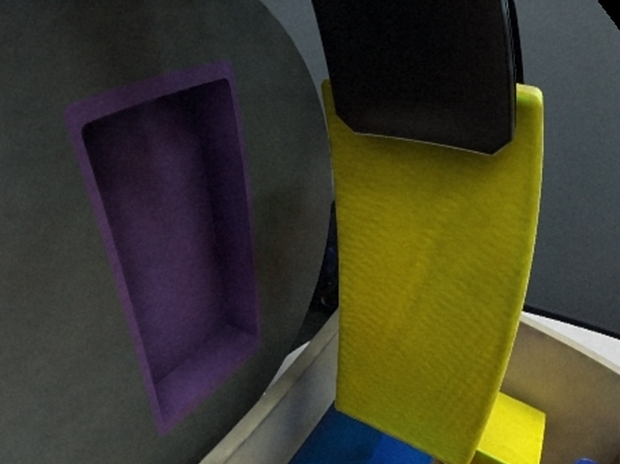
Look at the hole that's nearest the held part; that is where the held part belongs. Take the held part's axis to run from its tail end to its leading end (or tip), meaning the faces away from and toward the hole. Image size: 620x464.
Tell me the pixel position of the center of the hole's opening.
(197, 261)

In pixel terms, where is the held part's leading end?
(370, 241)

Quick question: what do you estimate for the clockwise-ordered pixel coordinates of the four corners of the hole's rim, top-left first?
(78, 125), (228, 77), (257, 341), (163, 424)

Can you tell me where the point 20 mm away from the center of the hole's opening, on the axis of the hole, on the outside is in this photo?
(289, 295)

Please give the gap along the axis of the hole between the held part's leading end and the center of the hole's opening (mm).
25.8

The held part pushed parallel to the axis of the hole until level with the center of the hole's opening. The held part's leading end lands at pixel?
(254, 207)

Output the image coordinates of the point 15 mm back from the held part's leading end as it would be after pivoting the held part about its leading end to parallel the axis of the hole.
(447, 270)

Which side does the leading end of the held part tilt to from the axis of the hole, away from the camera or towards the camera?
away

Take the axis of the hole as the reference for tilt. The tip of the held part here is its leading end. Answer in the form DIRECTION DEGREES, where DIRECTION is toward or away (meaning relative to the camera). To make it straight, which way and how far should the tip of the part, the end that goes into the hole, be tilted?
toward 3

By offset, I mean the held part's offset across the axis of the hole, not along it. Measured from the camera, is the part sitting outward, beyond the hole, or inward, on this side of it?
Outward

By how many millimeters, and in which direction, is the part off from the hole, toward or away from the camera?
14.0 mm away from the camera

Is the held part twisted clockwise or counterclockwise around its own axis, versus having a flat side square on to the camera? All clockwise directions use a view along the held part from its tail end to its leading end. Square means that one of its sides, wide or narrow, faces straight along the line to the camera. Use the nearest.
counterclockwise

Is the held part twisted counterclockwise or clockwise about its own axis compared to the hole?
clockwise

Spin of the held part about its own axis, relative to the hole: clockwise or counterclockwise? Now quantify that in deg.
3 degrees clockwise

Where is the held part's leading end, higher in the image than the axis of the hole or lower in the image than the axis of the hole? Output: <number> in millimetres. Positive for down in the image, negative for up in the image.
-13.5

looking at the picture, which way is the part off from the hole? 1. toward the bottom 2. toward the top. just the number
2

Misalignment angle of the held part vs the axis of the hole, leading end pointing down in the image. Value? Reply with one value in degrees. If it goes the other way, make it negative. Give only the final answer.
+5

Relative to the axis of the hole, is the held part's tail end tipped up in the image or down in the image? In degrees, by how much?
5 degrees up

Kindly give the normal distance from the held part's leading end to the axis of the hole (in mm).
19.4
